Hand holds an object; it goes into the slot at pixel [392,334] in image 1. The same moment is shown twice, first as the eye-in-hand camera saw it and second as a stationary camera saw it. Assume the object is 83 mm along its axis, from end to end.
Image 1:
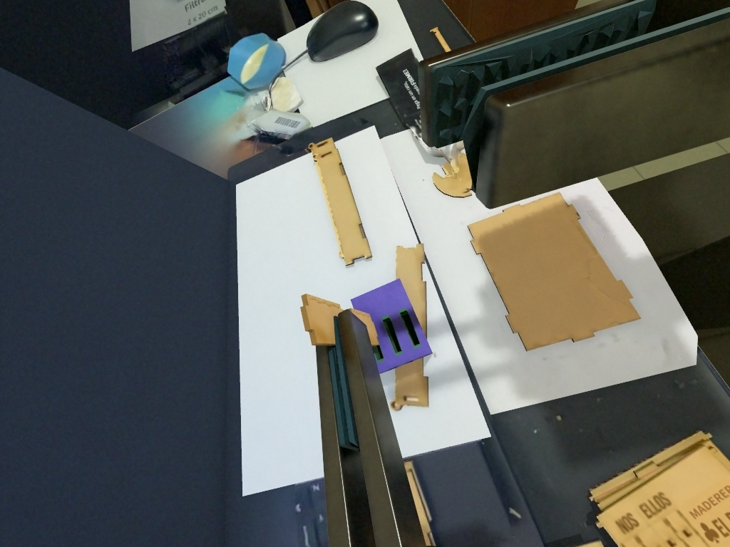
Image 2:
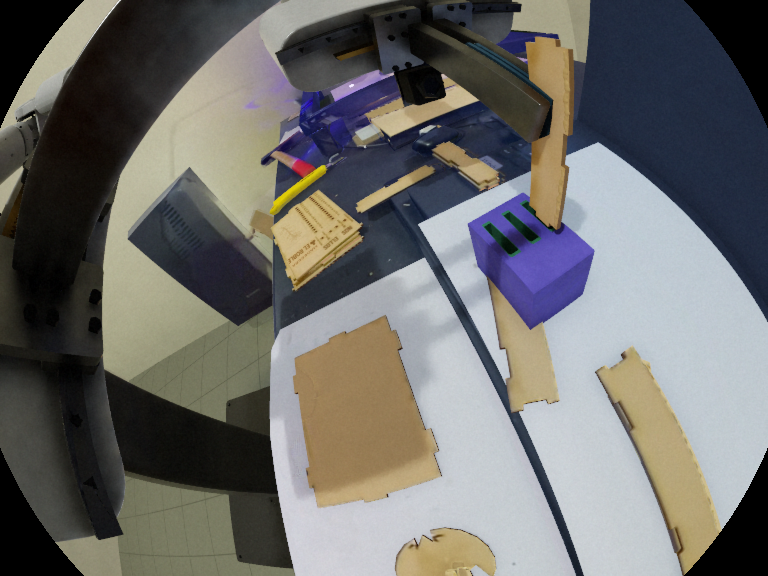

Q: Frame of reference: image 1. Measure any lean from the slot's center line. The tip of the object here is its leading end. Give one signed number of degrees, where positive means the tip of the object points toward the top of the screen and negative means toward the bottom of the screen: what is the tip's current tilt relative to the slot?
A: 2

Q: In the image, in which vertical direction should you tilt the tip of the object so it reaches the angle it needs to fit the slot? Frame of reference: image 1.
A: Down

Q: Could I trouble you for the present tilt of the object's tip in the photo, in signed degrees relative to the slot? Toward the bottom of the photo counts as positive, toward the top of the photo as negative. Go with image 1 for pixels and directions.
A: -2°

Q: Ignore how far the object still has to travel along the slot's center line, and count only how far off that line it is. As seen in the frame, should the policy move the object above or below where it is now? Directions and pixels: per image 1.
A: Below

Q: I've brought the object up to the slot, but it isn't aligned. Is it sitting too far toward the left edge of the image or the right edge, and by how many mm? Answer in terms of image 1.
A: The left edge, 12 mm

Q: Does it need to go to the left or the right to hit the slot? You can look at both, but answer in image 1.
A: right

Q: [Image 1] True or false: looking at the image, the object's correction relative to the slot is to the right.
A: True

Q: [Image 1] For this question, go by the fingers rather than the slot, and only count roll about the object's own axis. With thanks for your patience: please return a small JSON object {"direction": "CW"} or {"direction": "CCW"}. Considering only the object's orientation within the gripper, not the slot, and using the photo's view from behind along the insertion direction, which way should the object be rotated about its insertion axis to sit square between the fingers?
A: {"direction": "CCW"}

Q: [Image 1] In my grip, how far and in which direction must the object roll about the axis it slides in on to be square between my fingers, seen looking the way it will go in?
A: 4° counterclockwise

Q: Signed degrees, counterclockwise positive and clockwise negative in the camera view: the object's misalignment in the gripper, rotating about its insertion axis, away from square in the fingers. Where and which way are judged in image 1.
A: -4°

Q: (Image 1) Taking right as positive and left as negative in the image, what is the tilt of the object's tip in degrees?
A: 7°
